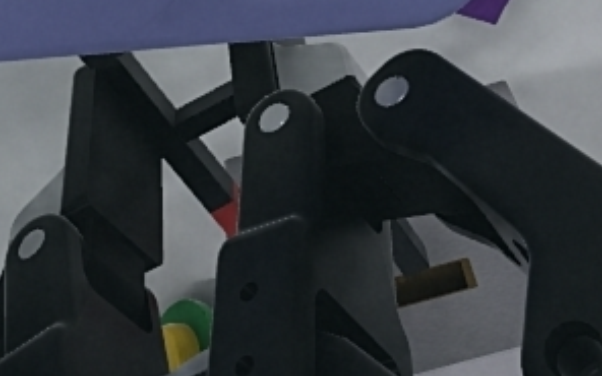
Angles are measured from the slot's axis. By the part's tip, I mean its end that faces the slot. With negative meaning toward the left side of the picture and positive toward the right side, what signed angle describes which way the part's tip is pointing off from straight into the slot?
+14°

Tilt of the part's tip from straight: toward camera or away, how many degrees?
Toward, 4°

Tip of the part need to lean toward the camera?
No

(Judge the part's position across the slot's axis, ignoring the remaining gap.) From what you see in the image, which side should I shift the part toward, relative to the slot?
The right
